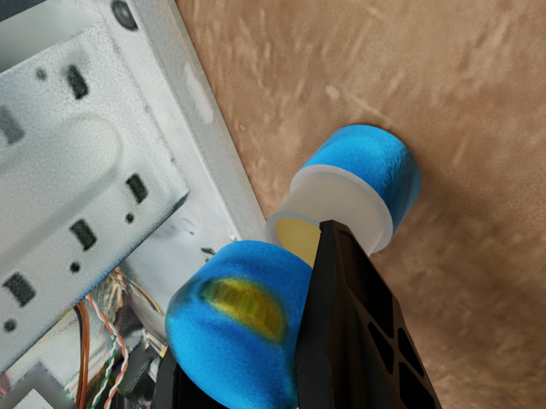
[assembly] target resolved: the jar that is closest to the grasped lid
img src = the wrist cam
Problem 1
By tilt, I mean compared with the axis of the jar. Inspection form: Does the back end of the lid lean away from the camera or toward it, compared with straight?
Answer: The back end leans 15° toward the camera.
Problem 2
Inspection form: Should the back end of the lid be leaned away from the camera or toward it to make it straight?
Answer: The back end should be leaned 15° away from the camera.
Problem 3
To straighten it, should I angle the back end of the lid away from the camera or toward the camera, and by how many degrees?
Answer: Away from the camera, 15 degrees
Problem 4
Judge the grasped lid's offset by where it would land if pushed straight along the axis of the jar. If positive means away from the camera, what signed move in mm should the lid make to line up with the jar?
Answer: +6 mm
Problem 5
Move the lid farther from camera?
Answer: Yes
